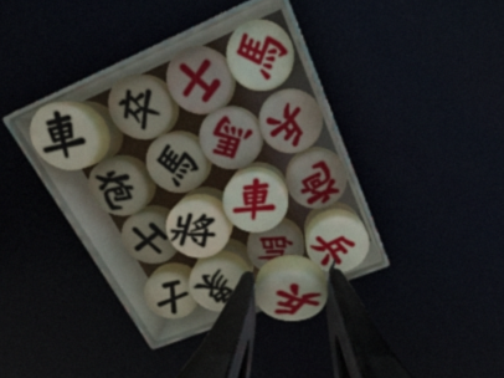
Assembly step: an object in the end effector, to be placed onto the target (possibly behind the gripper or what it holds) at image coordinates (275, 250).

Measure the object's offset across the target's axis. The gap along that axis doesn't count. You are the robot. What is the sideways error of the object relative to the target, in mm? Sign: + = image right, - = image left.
+7 mm
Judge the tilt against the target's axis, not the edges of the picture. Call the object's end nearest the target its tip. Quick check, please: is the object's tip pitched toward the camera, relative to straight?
Yes
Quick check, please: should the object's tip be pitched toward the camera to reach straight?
No
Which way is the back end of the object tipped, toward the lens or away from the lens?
Away from the lens
